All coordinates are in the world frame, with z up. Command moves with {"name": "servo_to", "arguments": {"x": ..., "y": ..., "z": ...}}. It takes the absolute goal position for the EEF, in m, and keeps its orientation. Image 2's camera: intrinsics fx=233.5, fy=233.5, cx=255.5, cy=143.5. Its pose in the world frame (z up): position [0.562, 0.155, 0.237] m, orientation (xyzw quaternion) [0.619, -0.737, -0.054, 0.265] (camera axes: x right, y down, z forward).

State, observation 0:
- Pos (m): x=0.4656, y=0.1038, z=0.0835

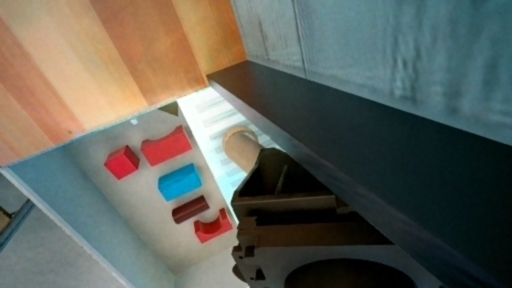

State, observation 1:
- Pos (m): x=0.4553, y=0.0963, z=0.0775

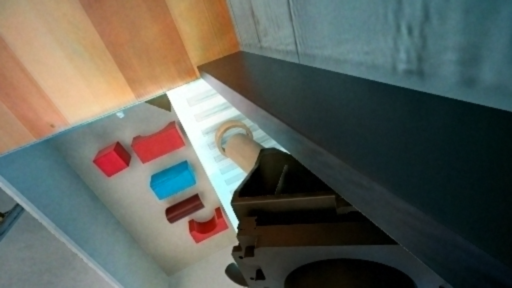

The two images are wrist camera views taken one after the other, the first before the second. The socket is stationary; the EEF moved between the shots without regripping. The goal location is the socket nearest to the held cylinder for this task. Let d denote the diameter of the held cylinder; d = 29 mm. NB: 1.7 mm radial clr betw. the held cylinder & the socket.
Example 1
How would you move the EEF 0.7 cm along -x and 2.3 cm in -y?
{"name": "servo_to", "arguments": {"x": 0.4483, "y": 0.0733, "z": 0.0775}}
